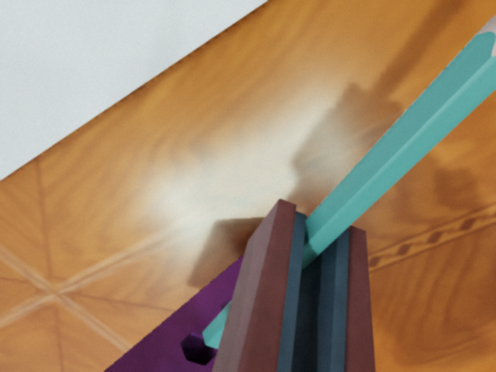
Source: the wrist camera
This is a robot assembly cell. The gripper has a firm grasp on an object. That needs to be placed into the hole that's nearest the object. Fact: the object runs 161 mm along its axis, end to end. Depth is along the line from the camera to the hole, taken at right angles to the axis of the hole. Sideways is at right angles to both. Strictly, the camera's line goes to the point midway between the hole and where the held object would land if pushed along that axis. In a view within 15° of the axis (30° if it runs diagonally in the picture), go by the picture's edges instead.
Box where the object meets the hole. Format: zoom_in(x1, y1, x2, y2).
zoom_in(160, 272, 260, 372)
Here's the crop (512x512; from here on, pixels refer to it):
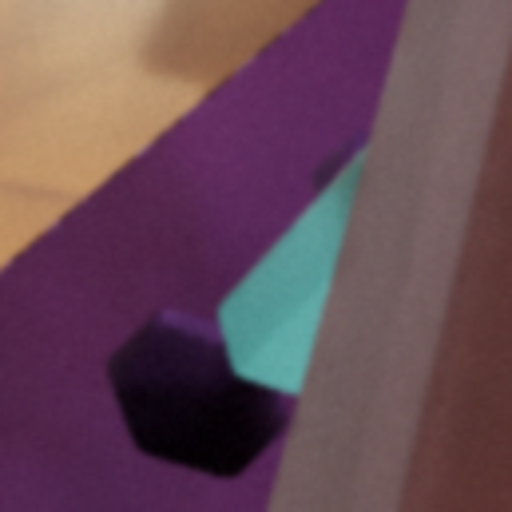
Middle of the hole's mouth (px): (197, 392)
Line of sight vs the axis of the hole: 36°
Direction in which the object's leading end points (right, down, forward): [-0.36, 0.53, 0.77]
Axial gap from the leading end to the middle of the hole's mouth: 0.011 m
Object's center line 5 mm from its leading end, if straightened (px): (301, 290)
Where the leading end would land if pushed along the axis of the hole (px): (229, 417)

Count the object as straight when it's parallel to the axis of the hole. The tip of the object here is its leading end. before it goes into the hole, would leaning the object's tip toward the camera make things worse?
no

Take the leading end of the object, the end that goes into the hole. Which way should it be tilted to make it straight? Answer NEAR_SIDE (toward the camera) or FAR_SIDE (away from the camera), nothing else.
NEAR_SIDE
